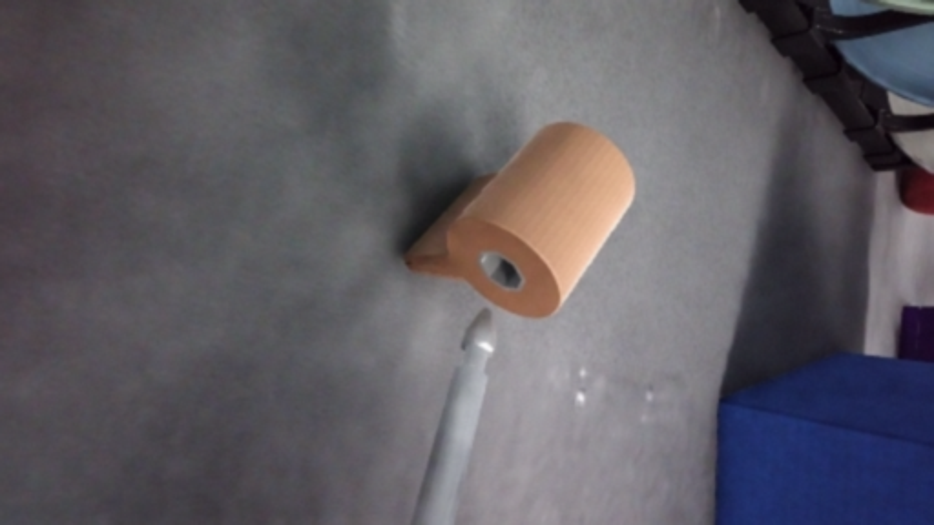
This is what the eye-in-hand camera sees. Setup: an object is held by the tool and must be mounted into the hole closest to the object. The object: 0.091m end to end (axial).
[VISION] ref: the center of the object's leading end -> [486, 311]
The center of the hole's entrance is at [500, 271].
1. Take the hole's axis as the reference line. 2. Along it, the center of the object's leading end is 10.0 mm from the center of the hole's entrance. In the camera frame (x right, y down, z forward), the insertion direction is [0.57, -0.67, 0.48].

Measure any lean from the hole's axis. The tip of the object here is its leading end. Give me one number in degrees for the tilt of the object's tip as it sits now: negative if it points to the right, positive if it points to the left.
+18°
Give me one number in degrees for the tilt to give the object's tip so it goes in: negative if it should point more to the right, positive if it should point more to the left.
-18°
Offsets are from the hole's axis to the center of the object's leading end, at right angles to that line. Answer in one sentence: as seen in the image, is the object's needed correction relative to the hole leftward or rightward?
Its needed correction is leftward.
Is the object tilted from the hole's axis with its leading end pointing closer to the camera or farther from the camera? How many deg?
Farther, 15°
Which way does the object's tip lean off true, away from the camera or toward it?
Away
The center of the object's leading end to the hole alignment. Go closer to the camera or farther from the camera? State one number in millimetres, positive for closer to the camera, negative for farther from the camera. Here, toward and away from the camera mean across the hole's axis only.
0.9
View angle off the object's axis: 51°
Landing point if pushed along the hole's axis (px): [510, 280]
